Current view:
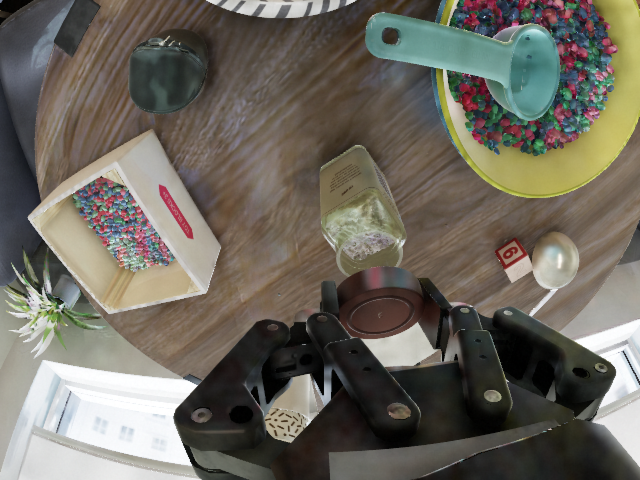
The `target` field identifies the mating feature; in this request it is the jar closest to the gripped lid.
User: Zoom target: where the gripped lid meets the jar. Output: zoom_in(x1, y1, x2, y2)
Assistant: zoom_in(270, 190, 440, 360)
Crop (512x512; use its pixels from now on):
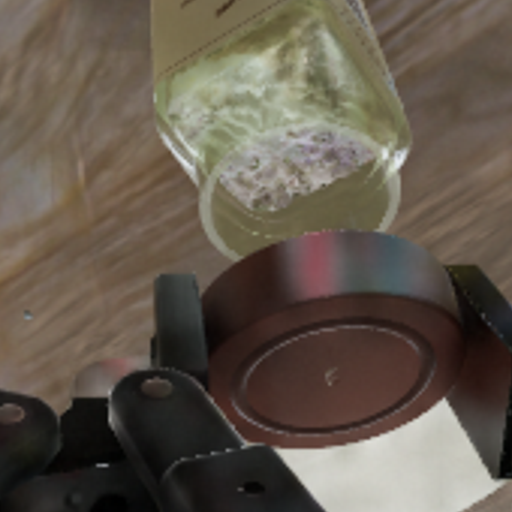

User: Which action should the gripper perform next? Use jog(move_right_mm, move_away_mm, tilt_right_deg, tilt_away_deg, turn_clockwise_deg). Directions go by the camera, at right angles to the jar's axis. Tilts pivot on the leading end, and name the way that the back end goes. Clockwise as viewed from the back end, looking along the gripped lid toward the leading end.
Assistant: jog(0.2, 0.1, 0, -5, 0)
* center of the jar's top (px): (301, 203)
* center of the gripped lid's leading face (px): (322, 319)
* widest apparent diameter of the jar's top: 201 px
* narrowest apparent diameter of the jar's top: 148 px
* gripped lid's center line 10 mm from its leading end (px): (331, 369)
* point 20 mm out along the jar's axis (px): (316, 279)
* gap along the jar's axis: 29.4 mm
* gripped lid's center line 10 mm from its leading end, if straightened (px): (331, 366)
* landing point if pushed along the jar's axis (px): (300, 203)
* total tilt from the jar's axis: 5°
